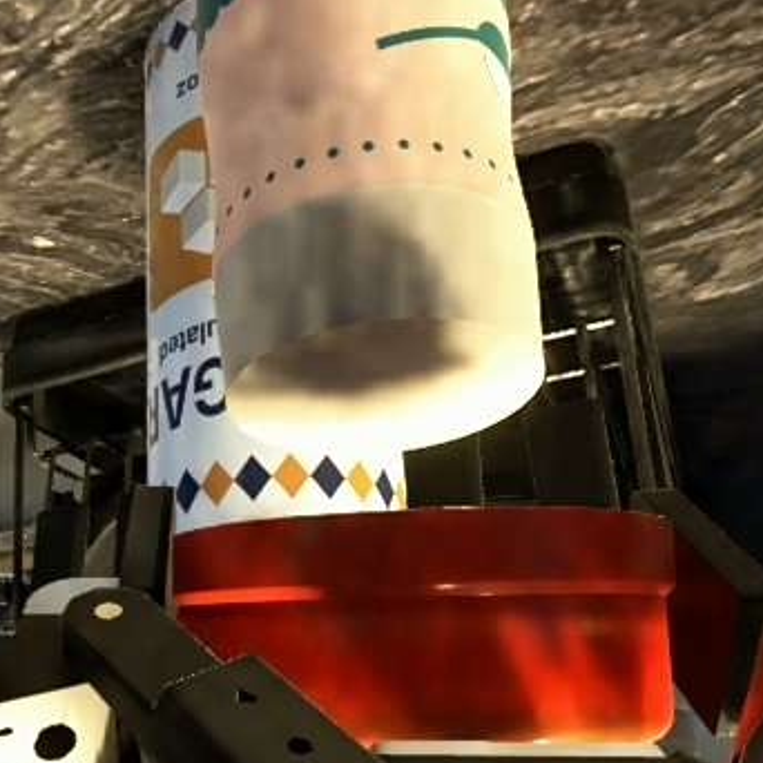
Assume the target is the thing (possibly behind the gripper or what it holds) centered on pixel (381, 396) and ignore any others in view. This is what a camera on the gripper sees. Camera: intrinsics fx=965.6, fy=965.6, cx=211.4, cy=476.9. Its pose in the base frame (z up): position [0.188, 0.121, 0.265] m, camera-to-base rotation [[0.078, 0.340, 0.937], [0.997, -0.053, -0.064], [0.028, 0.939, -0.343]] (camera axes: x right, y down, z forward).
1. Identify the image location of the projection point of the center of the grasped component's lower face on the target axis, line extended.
[398, 579]
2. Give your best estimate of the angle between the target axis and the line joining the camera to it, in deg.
66
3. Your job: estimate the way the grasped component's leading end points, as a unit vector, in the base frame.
[-0.18, 0.03, -0.98]
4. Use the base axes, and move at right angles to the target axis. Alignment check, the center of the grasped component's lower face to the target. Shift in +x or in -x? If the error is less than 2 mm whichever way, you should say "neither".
+x
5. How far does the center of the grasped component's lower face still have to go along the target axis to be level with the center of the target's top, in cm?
3.74 cm
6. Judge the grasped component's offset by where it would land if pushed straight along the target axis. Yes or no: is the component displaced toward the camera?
Yes
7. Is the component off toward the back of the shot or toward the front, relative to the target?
Toward the front
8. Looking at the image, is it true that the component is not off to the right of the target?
No
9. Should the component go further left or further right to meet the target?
left
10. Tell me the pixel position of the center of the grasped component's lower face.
[407, 535]
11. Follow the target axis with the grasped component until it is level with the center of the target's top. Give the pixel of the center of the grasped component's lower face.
[386, 326]
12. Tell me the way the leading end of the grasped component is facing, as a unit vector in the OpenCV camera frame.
[-0.02, -0.99, 0.16]
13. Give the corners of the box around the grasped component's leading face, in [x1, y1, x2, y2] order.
[167, 502, 671, 555]
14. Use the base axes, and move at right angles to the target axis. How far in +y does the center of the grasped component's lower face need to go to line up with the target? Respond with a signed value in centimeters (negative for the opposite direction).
0.16
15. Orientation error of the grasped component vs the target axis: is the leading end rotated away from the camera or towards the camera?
towards
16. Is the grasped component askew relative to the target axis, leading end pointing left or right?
right
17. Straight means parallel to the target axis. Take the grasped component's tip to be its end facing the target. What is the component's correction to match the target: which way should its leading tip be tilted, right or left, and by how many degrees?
Left, 3 degrees
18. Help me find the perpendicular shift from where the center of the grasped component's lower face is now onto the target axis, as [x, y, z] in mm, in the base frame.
[29.2, 1.6, 0.0]
